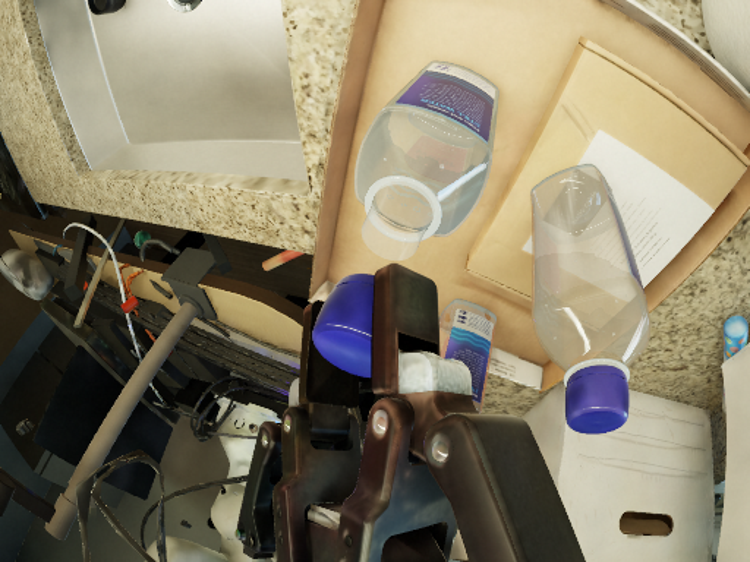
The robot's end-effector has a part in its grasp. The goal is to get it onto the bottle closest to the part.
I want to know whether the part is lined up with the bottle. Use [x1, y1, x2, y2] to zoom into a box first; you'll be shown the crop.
[250, 160, 470, 380]
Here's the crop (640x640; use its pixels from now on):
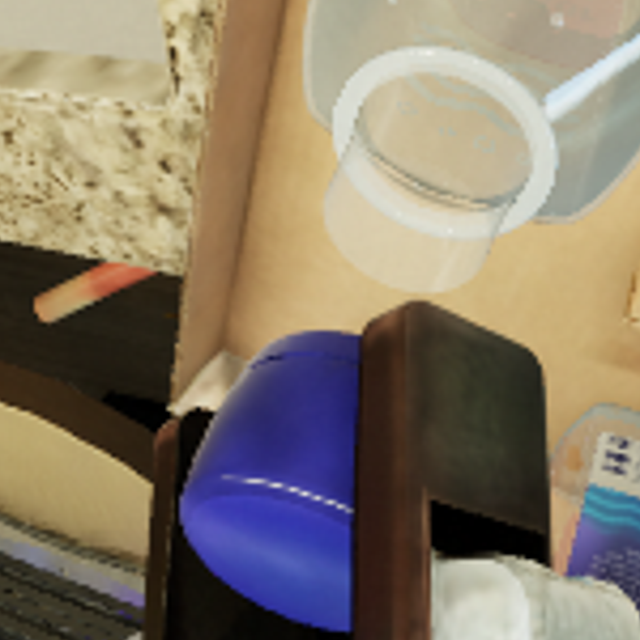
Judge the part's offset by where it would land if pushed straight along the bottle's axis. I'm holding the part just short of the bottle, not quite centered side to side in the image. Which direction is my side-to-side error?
Rightward.
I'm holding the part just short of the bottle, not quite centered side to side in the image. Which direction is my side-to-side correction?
Leftward.
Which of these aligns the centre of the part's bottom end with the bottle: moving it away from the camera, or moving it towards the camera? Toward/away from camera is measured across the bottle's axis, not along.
Towards
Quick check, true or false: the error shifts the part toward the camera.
False
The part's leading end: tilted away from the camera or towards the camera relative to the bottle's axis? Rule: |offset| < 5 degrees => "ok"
ok
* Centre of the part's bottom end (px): (364, 417)
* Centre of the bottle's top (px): (405, 227)
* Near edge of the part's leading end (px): (400, 342)
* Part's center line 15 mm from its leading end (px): (320, 516)
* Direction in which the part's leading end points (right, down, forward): [0.32, -0.70, 0.64]
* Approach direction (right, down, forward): [0.32, -0.69, 0.65]
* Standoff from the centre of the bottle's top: 26.0 mm
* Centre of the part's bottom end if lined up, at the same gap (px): (339, 366)
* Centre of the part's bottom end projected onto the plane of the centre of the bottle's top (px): (425, 276)
